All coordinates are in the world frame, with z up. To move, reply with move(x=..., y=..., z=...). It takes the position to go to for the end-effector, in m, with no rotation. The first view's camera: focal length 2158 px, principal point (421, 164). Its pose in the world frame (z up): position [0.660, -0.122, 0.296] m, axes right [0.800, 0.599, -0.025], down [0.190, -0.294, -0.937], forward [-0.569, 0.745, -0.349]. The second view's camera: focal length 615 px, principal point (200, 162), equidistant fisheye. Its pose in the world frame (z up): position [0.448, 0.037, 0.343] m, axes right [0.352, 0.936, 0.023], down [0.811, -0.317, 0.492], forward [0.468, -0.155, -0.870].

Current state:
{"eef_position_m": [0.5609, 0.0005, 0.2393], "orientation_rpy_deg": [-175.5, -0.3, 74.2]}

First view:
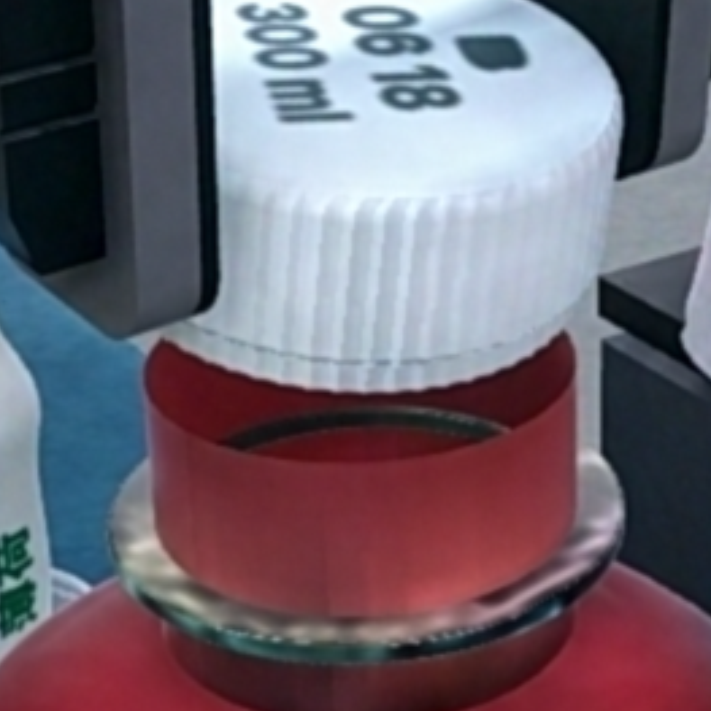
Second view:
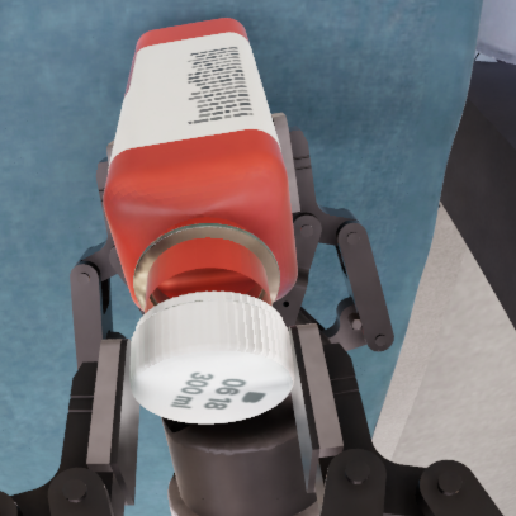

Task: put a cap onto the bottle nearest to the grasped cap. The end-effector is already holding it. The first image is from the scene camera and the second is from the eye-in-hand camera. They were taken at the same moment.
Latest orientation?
[-175.5, -0.3, 74.2]
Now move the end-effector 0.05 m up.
move(x=0.5609, y=0.0005, z=0.2893)
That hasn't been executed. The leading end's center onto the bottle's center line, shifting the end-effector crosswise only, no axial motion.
move(x=0.5628, y=-0.0003, z=0.2393)
